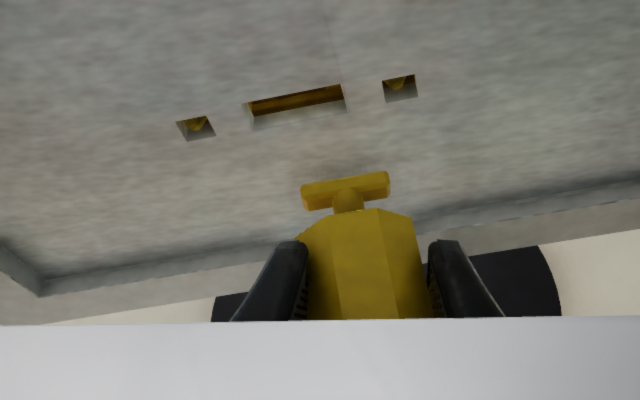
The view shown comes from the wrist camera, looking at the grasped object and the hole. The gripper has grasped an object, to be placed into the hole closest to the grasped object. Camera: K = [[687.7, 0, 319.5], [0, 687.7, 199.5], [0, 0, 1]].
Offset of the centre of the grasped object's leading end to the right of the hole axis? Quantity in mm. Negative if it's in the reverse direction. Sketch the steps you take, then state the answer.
Leading end at (344, 182), hole at (295, 109)
Gap along the axis ≈ 10.7 mm
Pushed straight in, it lands at (340, 146)
Its miss has a component of 41.0 px right
Scale that way ≈ 4.39 px/mm
Offset = 41.0 / 4.39 = 9.3 mm
So: 9.3

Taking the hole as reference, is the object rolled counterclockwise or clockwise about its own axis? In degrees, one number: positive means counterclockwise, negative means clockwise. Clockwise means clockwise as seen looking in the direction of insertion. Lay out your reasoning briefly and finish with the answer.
Across its leading end, its midline runs from (300, 190) to (387, 175)
Matched to the hole, that would run from (301, 192) to (387, 173)
So it's rolled about 6° clockwise
So: -6

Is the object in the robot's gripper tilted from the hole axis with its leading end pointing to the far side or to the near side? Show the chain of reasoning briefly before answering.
Leading end at (344, 182)
30 mm back along its center line: (367, 307)
If it were straight, that would be at (356, 302)
The difference has a component of 7.4 px to the far side
At about 2.15 px/mm, that's 7.4 / 2.15 = 3.4 mm
Its back end leans asin(3.4 / 30) = 7° that way, so its leading end points to the near side
So: near side

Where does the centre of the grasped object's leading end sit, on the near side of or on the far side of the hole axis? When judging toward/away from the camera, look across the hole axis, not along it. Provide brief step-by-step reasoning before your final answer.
Leading end at (344, 182), hole at (295, 109)
Gap along the axis ≈ 10.7 mm
Pushed straight in, it lands at (340, 146)
Its miss has a component of 40.2 px to the far side
Scale that way ≈ 2.87 px/mm
Offset = 40.2 / 2.87 = 14.0 mm
So: far side

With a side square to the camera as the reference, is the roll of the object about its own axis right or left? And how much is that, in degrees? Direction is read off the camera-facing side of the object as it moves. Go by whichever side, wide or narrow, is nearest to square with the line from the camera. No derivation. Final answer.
1° right

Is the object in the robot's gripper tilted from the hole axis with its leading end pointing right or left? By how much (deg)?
4° left

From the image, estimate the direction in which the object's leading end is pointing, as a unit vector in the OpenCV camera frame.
[-0.14, -0.87, 0.47]

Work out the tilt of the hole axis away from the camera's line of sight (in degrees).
48

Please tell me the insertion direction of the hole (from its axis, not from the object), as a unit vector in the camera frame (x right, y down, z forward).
[-0.07, -0.82, 0.57]

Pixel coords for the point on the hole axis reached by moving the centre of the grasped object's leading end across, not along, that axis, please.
(298, 147)

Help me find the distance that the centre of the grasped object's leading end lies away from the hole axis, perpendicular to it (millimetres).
16.8
